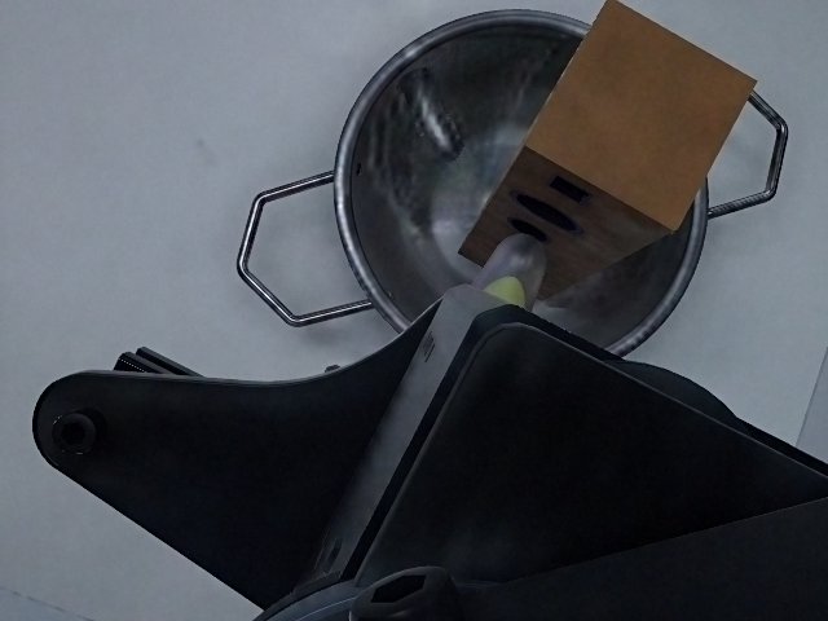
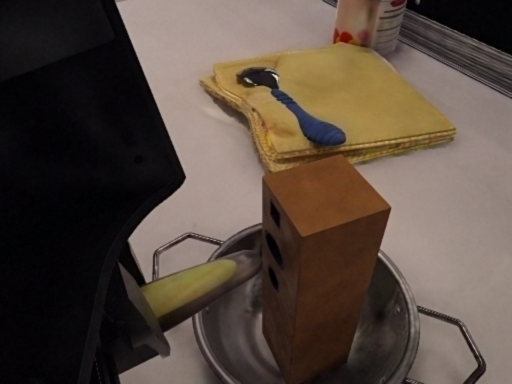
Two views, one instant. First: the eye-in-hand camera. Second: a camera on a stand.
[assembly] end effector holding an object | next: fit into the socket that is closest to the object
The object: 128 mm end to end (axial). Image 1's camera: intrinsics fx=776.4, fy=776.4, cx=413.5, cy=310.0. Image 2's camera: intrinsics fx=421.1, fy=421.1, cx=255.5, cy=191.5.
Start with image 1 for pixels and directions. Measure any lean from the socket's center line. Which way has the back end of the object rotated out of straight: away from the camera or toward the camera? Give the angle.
Away from the camera, 6°

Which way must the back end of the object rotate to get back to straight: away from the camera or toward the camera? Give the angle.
Toward the camera, 6°

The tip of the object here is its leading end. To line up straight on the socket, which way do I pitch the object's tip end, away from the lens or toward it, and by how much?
Away from the lens, 6°

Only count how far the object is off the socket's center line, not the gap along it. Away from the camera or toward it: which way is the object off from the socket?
away

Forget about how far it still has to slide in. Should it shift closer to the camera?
Yes

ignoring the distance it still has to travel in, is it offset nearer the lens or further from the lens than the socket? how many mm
further from the lens, 2.1 mm
